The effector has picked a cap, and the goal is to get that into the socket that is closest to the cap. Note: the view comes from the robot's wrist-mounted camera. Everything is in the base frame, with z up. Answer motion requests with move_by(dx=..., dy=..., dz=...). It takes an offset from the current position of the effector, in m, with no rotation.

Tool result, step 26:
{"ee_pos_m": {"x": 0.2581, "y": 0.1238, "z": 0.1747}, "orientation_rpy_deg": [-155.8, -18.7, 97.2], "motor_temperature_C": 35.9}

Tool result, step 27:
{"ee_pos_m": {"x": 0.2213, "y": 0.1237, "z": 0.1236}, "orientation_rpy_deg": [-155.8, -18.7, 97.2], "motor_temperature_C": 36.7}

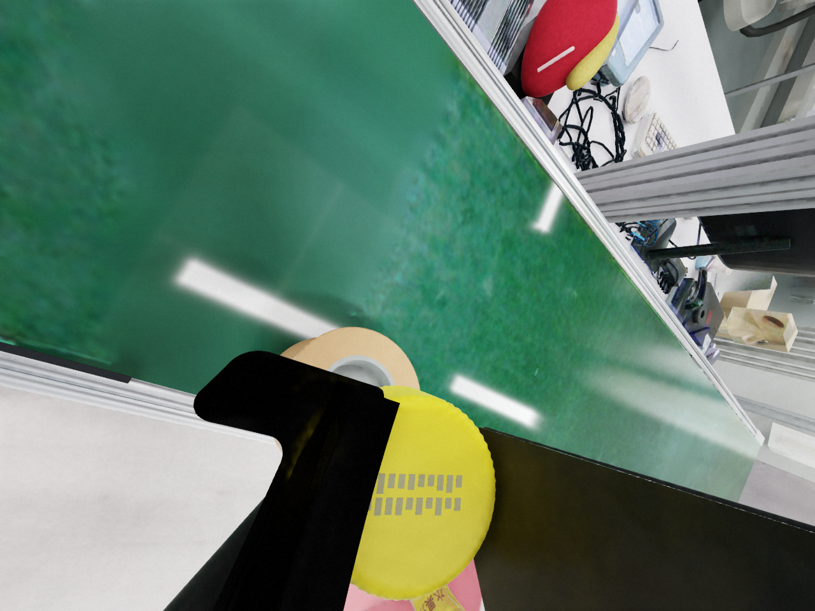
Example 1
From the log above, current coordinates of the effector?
{"x": 0.2213, "y": 0.1237, "z": 0.1236}
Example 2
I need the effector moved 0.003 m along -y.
move_by(dx=0.0000, dy=-0.0030, dz=0.0000)
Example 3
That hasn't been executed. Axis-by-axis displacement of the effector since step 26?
{"x": -0.0368, "y": -0.0001, "z": -0.0511}
